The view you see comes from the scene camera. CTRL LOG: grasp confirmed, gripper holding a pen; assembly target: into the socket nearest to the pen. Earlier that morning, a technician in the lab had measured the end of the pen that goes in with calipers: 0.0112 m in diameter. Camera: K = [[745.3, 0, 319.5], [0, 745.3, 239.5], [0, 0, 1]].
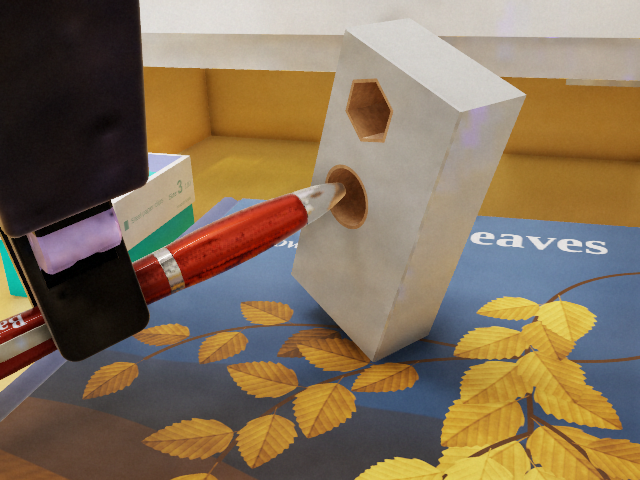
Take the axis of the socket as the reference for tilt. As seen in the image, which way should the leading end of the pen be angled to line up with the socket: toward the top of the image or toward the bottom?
bottom
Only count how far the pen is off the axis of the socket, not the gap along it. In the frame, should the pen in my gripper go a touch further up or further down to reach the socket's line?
down
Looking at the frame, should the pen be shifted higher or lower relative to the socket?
Lower
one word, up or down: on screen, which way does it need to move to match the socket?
down
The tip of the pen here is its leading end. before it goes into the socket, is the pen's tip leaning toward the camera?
yes
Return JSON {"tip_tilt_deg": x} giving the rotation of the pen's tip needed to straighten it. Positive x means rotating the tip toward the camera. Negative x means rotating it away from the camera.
{"tip_tilt_deg": -10.9}
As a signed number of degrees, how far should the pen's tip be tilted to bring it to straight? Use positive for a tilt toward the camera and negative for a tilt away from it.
-10.9°
